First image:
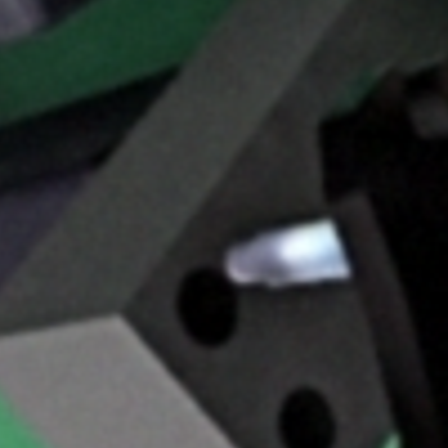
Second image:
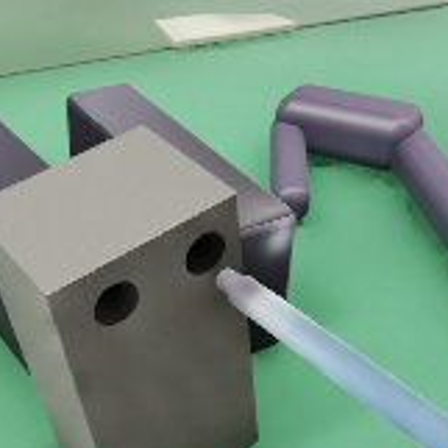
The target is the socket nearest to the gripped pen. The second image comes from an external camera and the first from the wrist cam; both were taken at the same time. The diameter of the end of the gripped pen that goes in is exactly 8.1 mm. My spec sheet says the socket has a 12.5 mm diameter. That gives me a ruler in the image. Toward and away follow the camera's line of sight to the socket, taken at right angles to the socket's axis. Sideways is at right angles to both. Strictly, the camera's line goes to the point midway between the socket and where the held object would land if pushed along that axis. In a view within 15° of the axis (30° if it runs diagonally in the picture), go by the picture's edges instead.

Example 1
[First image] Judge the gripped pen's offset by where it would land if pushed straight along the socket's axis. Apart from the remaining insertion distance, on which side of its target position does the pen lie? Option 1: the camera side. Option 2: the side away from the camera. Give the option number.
2
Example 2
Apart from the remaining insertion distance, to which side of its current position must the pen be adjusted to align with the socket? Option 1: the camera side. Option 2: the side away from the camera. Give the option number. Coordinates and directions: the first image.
1
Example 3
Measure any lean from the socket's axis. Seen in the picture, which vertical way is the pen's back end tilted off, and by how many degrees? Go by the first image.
Down, 3°
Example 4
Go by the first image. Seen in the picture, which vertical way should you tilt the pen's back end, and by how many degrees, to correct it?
Up, 3°
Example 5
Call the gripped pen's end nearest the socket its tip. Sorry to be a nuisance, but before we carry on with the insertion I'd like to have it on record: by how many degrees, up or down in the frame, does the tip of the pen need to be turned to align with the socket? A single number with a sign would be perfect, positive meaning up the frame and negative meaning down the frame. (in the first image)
-3°
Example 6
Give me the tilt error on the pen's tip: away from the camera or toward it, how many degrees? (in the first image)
Away from the camera, 5°
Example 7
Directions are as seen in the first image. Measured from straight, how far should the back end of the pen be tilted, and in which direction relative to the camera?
5°, away from the camera
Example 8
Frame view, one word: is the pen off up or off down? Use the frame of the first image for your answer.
up
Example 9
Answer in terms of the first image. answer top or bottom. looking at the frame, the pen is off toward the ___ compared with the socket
top
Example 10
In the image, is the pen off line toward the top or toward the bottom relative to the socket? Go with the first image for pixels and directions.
Toward the top
